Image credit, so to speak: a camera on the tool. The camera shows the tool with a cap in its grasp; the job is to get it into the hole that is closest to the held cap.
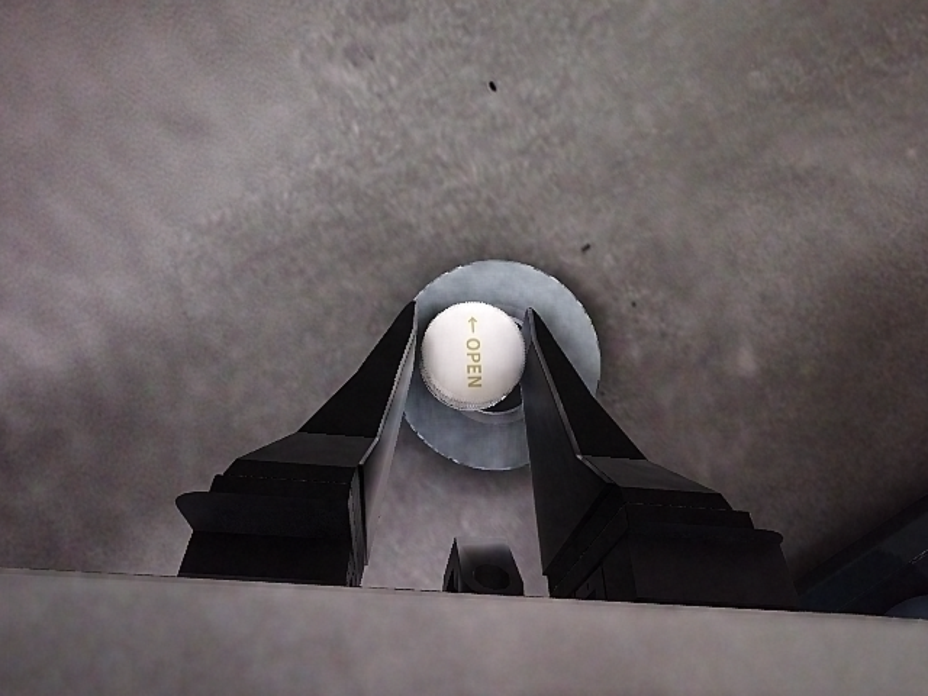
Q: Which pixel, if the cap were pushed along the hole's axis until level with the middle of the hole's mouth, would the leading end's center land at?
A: [468, 362]

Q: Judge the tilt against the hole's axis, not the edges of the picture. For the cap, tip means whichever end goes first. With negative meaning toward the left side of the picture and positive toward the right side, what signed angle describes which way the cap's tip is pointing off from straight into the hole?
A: -5°

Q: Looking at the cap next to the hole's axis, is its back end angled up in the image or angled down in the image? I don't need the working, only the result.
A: Up

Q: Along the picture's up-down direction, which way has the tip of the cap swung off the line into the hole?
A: Downward

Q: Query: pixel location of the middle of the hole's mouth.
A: [496, 363]

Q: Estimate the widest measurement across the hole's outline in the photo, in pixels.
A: 101

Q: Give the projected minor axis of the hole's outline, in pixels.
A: 99

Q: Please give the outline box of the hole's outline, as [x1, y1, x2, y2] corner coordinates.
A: [445, 314, 546, 414]

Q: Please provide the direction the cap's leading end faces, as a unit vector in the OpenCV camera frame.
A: [-0.10, 0.22, 0.97]

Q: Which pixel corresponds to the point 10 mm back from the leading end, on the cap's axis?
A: [472, 355]

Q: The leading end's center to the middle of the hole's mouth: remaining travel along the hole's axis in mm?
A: Unclear from nearly end-on: probably 1 to 19 mm. A look from the side would help.

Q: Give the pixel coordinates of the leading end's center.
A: [468, 362]
